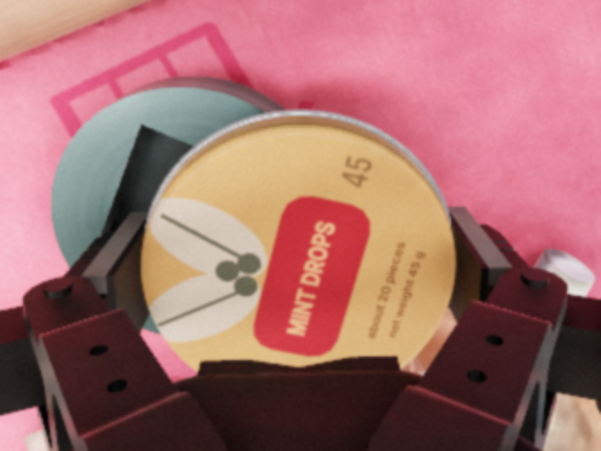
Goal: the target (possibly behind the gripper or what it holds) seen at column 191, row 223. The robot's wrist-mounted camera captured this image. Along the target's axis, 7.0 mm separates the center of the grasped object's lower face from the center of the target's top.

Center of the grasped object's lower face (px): (300, 257)
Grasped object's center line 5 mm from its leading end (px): (300, 268)
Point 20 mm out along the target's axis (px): (169, 265)
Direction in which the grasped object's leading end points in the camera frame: [-0.04, -0.27, 0.96]
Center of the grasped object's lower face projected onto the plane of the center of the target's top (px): (301, 243)
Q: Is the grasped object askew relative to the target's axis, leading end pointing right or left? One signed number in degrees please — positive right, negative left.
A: -3
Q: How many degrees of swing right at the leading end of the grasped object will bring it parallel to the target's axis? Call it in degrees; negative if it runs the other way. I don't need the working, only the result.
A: 3
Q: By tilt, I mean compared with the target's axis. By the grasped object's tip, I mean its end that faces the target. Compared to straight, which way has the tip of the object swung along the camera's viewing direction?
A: Away from the camera
